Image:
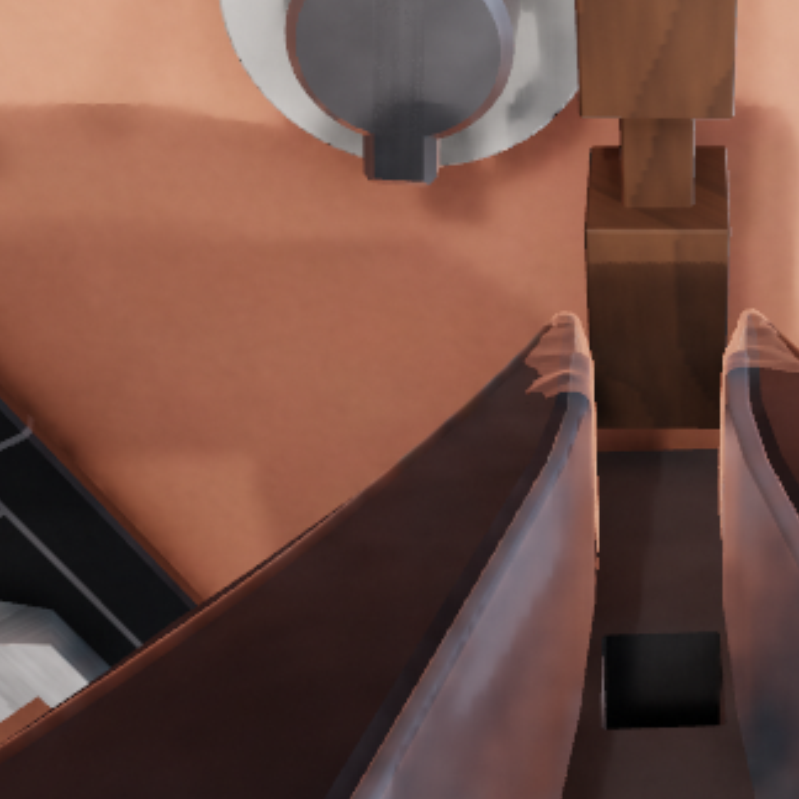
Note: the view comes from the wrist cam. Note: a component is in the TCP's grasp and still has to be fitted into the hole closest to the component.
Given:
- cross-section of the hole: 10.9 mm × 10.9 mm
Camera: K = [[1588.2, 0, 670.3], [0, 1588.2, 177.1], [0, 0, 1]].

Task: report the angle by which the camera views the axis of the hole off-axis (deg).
42°
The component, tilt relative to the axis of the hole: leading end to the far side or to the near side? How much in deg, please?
far side, 7°
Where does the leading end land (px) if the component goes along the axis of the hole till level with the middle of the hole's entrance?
(665, 693)
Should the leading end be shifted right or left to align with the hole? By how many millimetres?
0 mm
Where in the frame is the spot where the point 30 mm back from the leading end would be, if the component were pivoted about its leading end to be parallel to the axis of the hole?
(651, 34)
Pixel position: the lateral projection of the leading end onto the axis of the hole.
(655, 371)
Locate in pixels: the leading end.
(658, 384)
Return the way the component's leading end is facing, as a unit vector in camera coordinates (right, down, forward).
[0.00, 0.79, 0.61]
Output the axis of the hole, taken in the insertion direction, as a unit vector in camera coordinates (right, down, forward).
[0.01, 0.87, 0.50]
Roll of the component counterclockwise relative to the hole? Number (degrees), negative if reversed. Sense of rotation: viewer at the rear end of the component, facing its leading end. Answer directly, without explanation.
-2
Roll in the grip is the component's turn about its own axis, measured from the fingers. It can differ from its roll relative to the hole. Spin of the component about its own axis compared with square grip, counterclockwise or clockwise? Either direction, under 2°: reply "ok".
ok
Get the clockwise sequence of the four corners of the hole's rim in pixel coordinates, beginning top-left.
(602, 635), (719, 631), (726, 725), (601, 729)
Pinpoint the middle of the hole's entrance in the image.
(662, 678)
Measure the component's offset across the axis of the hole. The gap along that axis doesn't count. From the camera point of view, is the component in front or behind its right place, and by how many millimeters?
In front, 2 mm
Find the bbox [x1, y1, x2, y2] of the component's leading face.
[592, 340, 724, 431]
